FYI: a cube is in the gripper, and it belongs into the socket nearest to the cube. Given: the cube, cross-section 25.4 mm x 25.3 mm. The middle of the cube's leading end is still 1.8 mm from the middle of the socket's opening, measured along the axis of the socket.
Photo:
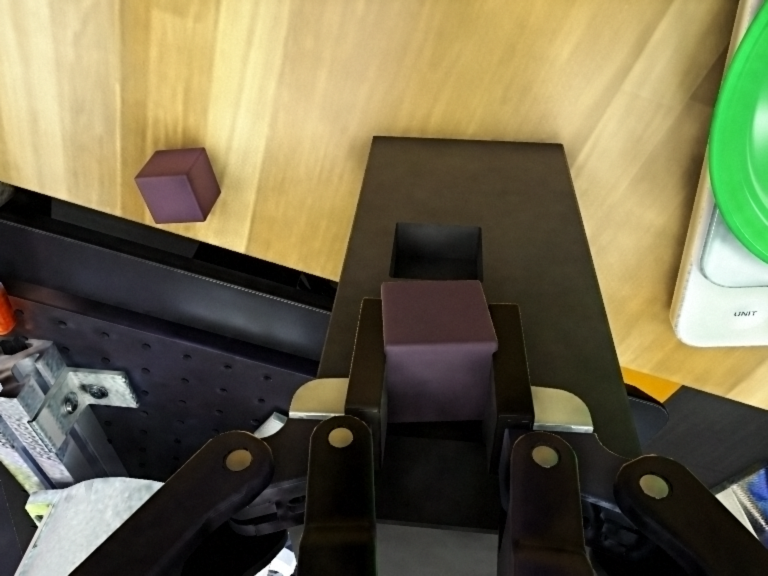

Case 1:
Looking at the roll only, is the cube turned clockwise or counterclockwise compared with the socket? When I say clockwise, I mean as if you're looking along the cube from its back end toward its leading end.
counterclockwise
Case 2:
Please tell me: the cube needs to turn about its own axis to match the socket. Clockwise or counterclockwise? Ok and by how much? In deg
clockwise, 7.7°
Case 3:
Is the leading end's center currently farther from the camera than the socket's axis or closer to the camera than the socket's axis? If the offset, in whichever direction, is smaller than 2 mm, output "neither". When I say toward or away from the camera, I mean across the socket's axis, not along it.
neither
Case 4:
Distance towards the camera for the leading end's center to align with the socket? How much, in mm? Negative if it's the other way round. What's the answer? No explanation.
-0.3
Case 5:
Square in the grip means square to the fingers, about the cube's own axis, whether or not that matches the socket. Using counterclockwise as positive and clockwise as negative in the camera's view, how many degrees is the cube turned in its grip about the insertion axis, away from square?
+6.3°
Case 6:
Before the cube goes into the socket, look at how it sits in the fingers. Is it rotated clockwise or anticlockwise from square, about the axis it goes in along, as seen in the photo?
It's rotated anticlockwise from square.
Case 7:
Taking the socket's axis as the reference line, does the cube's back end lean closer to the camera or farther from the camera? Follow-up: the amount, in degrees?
farther, 6.8°
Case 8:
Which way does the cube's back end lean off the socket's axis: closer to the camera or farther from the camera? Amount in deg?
farther, 6.8°
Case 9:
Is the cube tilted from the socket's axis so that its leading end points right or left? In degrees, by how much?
right, 0.8°
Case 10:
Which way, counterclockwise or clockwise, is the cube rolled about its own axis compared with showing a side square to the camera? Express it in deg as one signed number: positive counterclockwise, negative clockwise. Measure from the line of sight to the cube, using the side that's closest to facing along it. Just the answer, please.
8.1
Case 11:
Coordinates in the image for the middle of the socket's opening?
(430, 389)
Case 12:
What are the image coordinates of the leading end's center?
(431, 386)
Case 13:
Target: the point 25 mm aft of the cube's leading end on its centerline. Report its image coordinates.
(436, 311)
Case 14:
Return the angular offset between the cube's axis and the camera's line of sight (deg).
44.9°
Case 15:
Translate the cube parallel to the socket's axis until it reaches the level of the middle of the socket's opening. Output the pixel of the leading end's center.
(431, 390)
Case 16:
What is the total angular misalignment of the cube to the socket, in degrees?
6.8°
